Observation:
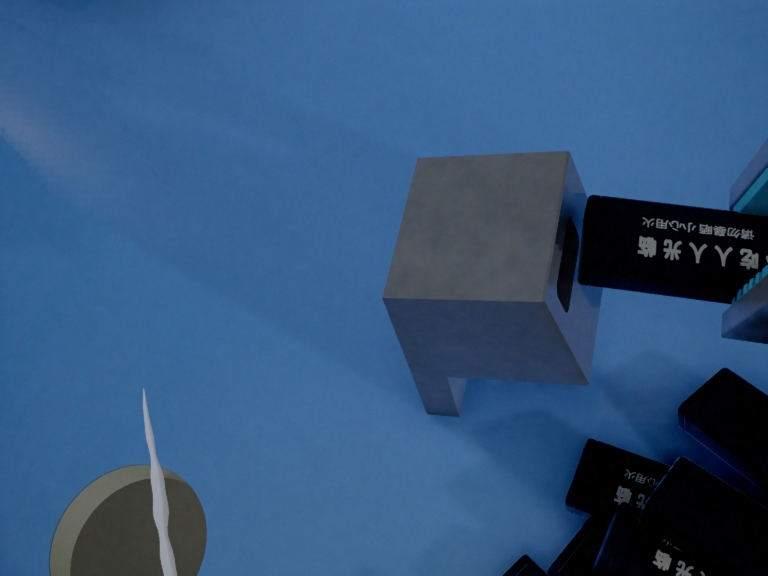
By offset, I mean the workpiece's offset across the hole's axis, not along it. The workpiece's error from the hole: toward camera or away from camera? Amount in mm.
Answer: Away from camera, 1.8 mm.
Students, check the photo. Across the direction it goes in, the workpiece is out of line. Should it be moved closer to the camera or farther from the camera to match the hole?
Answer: Closer
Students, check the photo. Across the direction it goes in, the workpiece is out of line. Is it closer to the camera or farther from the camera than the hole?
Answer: Farther
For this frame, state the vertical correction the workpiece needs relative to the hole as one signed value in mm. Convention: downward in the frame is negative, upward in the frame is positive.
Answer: -5.9 mm
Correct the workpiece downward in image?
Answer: Yes
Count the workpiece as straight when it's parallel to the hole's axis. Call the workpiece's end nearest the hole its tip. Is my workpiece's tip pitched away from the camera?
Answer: No.
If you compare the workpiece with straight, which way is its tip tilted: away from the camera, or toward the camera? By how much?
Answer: Toward the camera, 18 degrees
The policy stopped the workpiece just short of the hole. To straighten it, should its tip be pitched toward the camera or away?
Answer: Its tip should be pitched away from the camera.
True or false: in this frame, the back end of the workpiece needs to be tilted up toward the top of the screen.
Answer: True
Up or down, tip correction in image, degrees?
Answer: Down 7°
